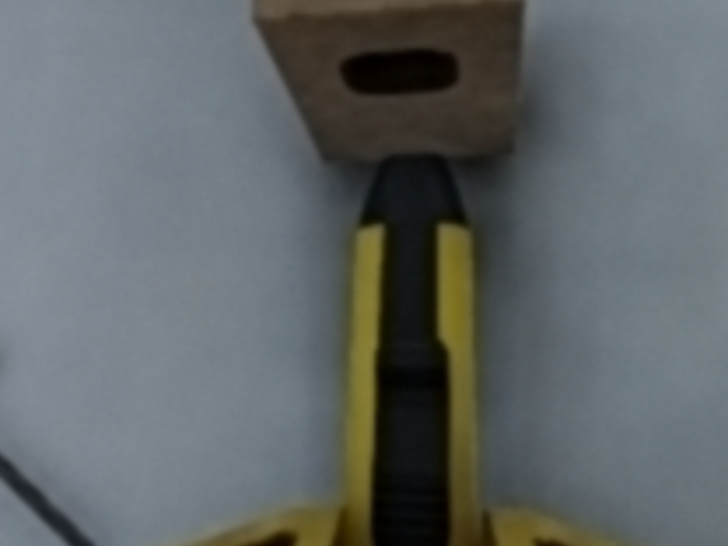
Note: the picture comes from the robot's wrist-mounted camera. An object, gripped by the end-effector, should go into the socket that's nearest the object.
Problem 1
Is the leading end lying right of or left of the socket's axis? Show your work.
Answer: Leading end at (415, 164), socket at (399, 73)
Gap along the axis ≈ 11.8 mm
Pushed straight in, it lands at (414, 83)
Its miss has a component of 14.3 px right
Scale that way ≈ 7.5 px/mm
Offset = 14.3 / 7.5 = 1.9 mm
Final answer: right

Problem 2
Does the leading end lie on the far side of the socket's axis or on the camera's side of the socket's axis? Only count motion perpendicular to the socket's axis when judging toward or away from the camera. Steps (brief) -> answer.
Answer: Leading end at (415, 164), socket at (399, 73)
Gap along the axis ≈ 11.8 mm
Pushed straight in, it lands at (414, 83)
Its miss has a component of 10.0 px away from the camera
Scale that way ≈ 3.63 px/mm
Offset = 10.0 / 3.63 = 2.8 mm
Final answer: far side

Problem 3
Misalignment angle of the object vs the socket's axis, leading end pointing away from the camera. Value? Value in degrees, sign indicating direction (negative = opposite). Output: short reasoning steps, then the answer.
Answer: If it were straight, the object would be seen about 67° from end-on
It's seen about 64° from end-on
Its rear end leans 67 - 64 = 3° towards the camera, so its leading end points away from the camera
Final answer: 3
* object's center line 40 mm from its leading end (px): (411, 479)
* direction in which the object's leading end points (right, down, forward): [0.02, -0.94, 0.34]
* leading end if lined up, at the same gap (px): (400, 156)
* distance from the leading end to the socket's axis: 3.3 mm
